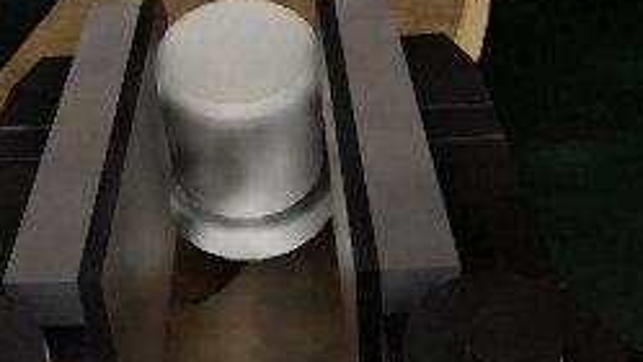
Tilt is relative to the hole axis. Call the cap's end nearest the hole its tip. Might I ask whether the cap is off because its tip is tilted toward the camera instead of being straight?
No
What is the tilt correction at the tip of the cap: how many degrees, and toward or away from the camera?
3° toward the camera
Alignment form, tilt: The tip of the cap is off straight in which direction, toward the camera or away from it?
The tip is off straight by 3° away from the camera.
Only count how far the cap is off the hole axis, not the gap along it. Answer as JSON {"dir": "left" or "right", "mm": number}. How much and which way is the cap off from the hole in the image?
{"dir": "right", "mm": 9.5}
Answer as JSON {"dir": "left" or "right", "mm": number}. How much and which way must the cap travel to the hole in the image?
{"dir": "left", "mm": 9.5}
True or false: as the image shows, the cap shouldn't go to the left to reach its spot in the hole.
False
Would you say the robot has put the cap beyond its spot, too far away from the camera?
Yes
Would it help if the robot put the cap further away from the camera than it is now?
No
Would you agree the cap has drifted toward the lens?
No
